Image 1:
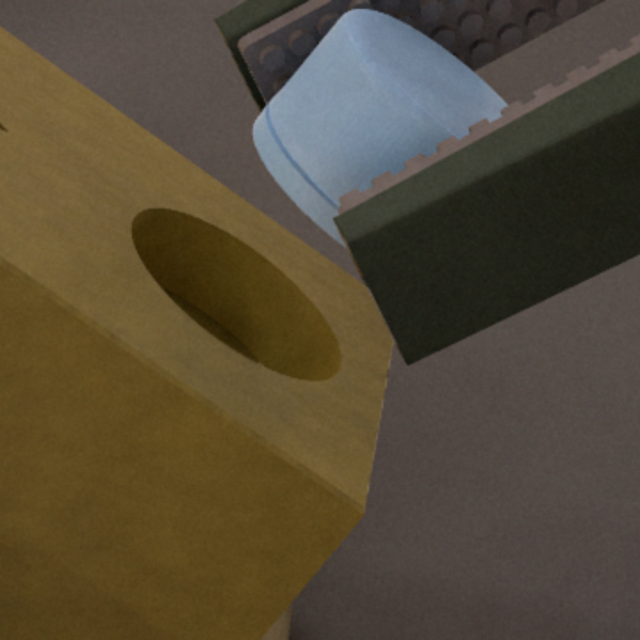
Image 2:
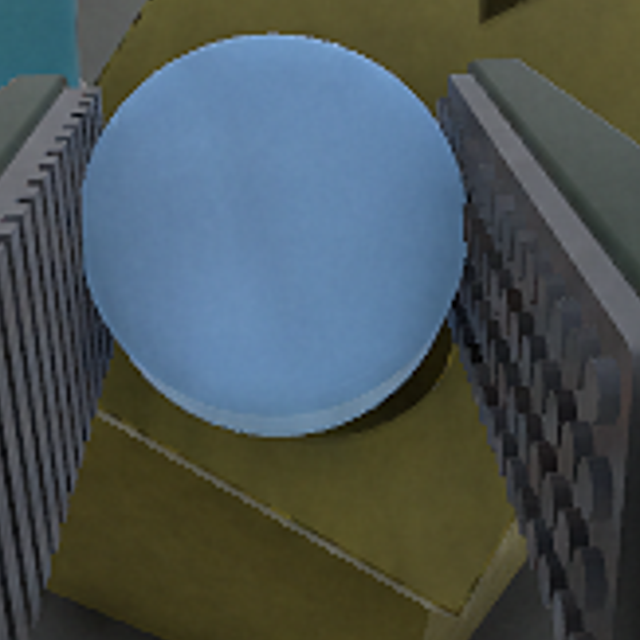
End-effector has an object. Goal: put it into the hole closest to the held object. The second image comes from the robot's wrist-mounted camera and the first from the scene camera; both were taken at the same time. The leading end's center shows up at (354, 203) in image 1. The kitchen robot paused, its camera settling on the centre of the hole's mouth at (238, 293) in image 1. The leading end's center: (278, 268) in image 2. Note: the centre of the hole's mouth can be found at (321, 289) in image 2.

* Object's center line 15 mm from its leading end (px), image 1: (429, 112)
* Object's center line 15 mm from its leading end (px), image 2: (274, 230)
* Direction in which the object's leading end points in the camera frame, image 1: [-0.61, 0.71, 0.34]
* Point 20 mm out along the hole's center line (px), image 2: (327, 244)
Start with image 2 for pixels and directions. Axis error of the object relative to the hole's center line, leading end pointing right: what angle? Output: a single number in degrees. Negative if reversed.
0.7
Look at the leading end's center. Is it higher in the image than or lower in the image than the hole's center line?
Lower
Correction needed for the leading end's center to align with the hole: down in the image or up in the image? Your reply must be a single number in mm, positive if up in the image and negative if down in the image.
2.2
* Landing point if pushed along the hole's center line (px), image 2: (279, 308)
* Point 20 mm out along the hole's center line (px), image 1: (330, 173)
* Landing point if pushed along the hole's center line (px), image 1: (262, 320)
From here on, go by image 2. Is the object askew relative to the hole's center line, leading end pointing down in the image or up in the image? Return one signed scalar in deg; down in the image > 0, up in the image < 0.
-1.3
